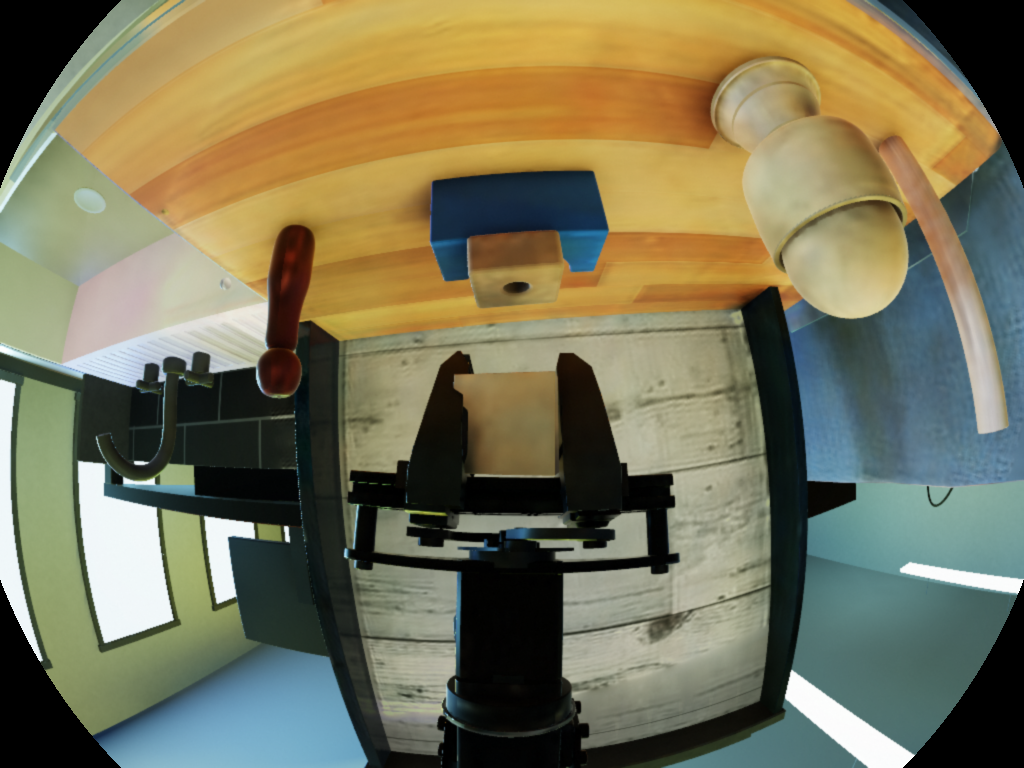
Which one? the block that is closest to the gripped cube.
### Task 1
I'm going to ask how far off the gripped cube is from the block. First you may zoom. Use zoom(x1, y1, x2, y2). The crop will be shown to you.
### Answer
zoom(380, 200, 690, 510)
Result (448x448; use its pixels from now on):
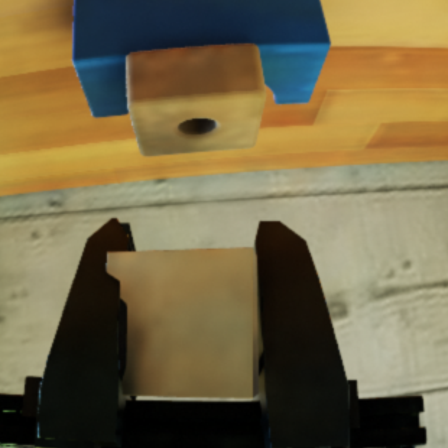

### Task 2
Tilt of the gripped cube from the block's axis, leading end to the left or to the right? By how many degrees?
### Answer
5 degrees right

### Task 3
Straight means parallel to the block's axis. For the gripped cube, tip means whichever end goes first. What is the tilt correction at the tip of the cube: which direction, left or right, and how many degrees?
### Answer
Left, 5°

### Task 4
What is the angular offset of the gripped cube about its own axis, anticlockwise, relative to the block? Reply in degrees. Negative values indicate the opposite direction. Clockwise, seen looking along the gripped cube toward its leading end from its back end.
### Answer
+10

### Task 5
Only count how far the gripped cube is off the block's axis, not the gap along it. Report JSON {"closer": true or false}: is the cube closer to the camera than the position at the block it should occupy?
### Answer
{"closer": false}

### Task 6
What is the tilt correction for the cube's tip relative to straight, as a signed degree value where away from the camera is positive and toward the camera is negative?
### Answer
+2°

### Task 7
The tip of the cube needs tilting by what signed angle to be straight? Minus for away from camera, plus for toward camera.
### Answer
-2°

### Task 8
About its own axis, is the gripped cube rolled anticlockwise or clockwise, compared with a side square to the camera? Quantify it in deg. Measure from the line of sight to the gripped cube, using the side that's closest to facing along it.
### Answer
12 degrees anticlockwise

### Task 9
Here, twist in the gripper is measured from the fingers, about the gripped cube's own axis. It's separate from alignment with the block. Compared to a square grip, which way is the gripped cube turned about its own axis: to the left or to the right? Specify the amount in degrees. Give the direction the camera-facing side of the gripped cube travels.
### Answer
11 degrees left

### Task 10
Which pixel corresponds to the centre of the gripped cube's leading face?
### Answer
(192, 262)

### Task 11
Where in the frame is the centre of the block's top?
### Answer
(198, 129)

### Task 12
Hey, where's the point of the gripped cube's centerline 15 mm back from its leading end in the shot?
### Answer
(191, 330)

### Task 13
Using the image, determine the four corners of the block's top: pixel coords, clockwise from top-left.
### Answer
(125, 105), (268, 94), (256, 149), (140, 159)

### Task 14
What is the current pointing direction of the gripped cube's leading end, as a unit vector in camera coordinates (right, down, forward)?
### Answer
[0.01, -0.99, 0.17]

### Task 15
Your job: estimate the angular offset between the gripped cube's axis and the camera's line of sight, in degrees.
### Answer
80

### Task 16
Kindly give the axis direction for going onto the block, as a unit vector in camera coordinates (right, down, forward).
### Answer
[-0.09, -0.97, 0.21]

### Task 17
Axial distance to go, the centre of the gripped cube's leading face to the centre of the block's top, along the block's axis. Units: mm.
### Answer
31 mm

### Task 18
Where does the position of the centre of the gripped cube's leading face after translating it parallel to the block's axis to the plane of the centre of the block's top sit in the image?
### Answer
(180, 134)

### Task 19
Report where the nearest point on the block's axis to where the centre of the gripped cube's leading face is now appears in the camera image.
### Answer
(210, 258)
